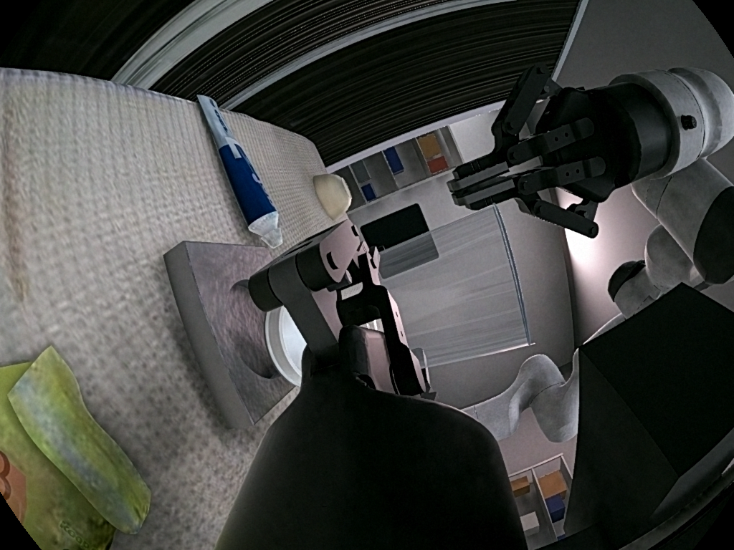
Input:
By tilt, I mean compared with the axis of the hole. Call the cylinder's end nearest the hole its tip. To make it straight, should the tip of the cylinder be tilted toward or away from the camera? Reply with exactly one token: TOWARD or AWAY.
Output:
TOWARD
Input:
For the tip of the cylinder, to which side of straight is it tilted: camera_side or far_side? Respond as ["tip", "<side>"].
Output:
["tip", "far_side"]
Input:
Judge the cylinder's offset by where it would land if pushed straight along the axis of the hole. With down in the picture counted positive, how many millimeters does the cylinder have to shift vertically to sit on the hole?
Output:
-17 mm
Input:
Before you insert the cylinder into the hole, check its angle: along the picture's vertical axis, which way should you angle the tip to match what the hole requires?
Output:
Down
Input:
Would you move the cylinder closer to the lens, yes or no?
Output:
Yes
